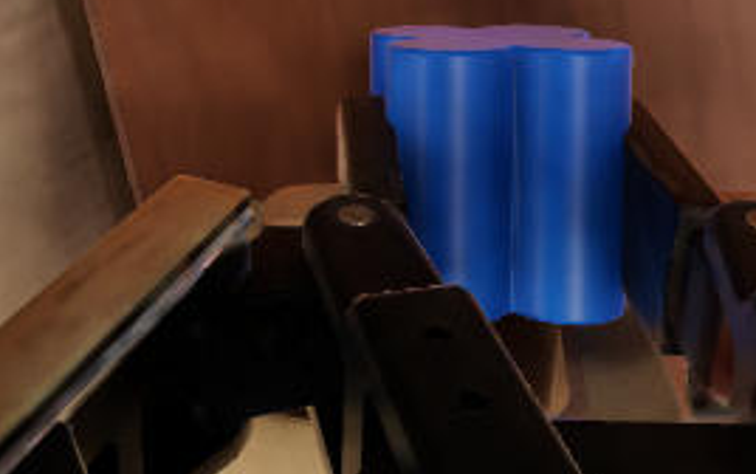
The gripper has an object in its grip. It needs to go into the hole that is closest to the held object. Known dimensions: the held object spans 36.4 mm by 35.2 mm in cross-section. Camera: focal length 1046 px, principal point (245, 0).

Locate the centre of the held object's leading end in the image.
(489, 285)
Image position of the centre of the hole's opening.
(443, 341)
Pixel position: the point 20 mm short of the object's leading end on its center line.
(491, 161)
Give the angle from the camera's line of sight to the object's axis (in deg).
71
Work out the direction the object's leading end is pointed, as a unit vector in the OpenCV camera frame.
[0.00, 1.00, 0.07]
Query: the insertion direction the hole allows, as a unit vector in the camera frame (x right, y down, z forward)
[-0.05, 0.97, 0.23]
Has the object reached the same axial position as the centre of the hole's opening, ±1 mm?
No
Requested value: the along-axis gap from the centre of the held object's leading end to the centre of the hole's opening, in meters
0.0080
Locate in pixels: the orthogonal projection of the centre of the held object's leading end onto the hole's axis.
(448, 295)
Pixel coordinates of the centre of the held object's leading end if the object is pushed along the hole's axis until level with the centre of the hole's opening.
(483, 330)
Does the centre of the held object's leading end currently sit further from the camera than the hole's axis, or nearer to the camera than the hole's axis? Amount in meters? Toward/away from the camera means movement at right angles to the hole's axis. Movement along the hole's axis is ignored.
0.0056 m further
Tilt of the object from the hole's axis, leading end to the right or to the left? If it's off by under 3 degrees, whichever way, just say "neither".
Right
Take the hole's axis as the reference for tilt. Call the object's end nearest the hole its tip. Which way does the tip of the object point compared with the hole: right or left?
Right
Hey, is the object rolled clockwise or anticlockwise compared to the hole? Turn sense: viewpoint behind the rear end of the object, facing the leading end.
Anticlockwise
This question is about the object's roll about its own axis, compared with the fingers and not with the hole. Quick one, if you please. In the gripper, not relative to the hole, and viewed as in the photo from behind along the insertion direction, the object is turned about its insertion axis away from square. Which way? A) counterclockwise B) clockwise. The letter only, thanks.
A
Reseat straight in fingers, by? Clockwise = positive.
+5°
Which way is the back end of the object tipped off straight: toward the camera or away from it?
The back end is tipped away from the camera.
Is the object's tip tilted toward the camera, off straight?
Yes.
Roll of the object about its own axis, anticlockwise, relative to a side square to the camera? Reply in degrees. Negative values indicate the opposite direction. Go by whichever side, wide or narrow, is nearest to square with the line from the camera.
16
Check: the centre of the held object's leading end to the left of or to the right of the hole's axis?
Right
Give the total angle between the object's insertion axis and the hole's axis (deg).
10
